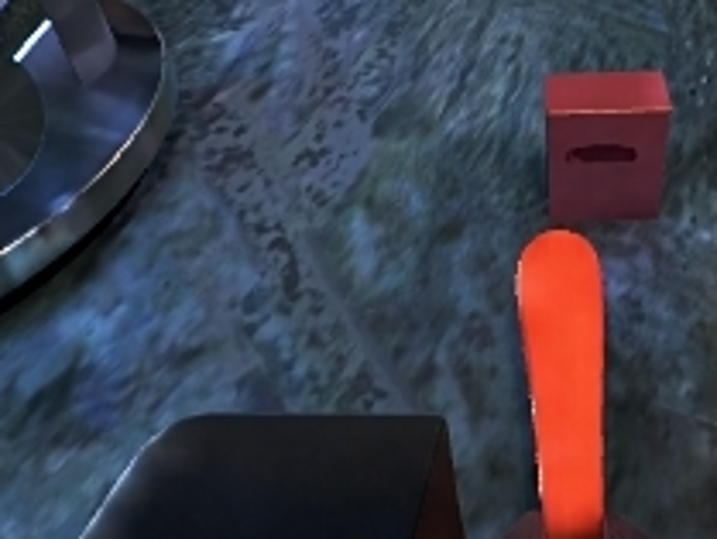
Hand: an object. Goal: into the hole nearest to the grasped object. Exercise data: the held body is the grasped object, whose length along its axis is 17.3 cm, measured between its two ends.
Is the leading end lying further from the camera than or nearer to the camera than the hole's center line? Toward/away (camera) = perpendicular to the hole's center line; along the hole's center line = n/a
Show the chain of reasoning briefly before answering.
Leading end at (558, 235), hole at (601, 153)
Gap along the axis ≈ 33.6 mm
Pushed straight in, it lands at (552, 148)
Its miss has a component of 9.7 px nearer to the camera
Scale that way ≈ 2.21 px/mm
Offset = 9.7 / 2.21 = 4.4 mm
=> nearer
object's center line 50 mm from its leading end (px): (570, 418)
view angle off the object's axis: 53°
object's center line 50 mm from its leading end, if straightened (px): (569, 417)
